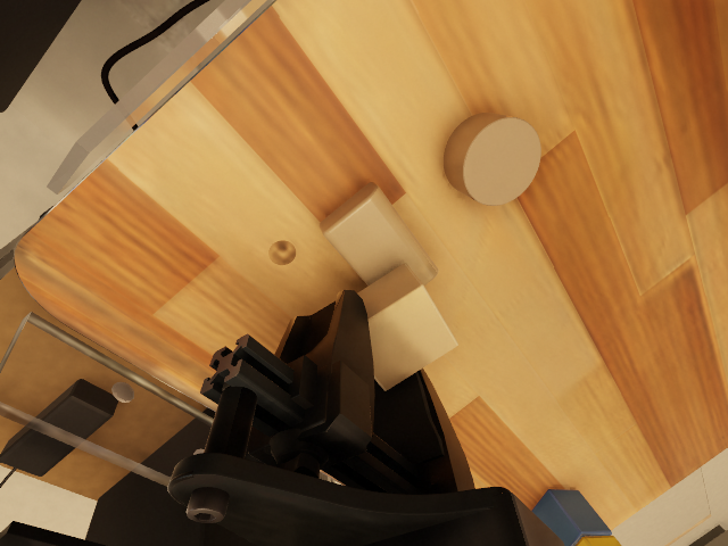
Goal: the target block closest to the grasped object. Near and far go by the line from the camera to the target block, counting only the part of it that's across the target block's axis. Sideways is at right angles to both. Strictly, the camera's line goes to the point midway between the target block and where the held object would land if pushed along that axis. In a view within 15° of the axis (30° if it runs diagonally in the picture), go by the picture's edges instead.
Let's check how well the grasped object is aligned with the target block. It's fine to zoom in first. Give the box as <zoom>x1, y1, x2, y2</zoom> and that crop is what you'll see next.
<zoom>200, 100, 550, 450</zoom>
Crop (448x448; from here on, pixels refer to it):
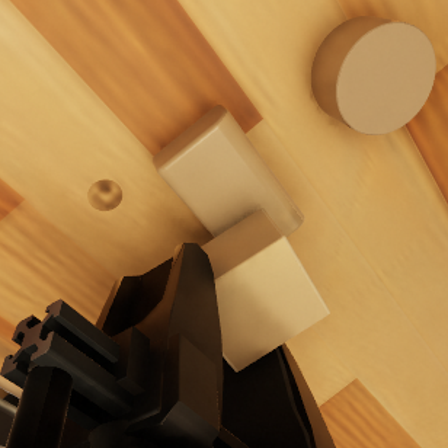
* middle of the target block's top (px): (236, 200)
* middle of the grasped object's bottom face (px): (238, 272)
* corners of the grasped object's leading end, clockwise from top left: (166, 267), (262, 205), (304, 276), (218, 331)
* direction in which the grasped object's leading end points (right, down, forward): [-0.25, -0.45, 0.86]
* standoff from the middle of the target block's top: 2 mm
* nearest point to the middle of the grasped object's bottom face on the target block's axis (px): (239, 204)
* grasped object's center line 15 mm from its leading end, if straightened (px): (258, 304)
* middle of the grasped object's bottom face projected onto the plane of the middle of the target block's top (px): (236, 268)
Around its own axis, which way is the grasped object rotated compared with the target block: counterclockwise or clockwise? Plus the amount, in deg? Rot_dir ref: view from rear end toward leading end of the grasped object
clockwise, 6 degrees
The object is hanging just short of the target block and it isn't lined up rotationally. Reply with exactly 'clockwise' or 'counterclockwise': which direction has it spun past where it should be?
clockwise
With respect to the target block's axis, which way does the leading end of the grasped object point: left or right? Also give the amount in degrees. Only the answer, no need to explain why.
right, 1 degree
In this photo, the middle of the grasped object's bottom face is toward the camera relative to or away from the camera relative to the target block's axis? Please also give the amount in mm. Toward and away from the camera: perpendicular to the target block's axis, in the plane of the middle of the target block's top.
away, 18 mm
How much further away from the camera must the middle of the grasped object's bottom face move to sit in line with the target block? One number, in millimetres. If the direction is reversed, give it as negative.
-18
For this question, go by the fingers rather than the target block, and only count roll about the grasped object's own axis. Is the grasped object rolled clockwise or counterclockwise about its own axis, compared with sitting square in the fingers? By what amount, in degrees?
clockwise, 6 degrees
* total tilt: 1 degree
